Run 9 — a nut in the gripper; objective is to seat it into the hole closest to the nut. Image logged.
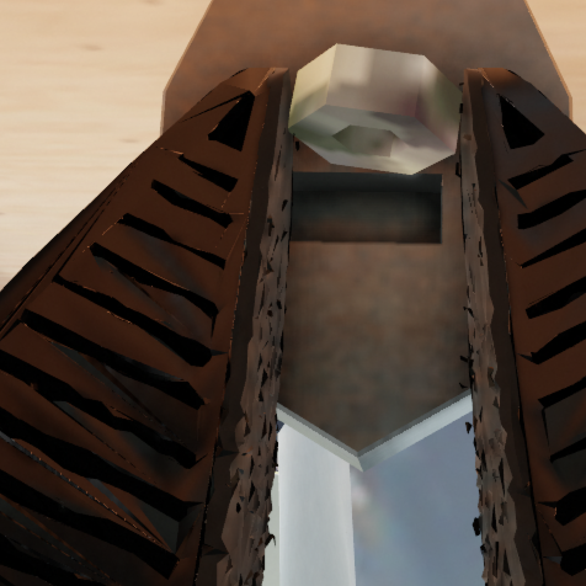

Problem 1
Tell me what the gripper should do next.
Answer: Swing the nut's rear end 6 degrees down in the image, pivoting on its leading end. Twist it 7 degrees counterclockwise, as seen from its rear end. Move the nut 2 mm left. Then push it straight in.
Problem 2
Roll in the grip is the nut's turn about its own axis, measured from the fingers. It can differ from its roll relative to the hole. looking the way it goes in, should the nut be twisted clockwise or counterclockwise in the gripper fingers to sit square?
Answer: counterclockwise
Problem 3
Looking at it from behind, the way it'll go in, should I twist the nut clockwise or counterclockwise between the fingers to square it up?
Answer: counterclockwise
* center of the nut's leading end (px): (376, 140)
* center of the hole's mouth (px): (364, 207)
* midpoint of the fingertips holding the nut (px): (376, 90)
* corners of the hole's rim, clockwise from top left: (287, 171), (442, 173), (441, 243), (284, 241)
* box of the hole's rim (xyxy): [284, 171, 442, 243]
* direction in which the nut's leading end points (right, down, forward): [-0.01, 0.40, 0.92]
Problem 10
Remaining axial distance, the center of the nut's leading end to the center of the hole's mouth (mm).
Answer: Hard to tell from nearly end-on: probably 14 to 28 mm. A side view would settle it.
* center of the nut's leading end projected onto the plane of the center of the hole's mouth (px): (380, 209)
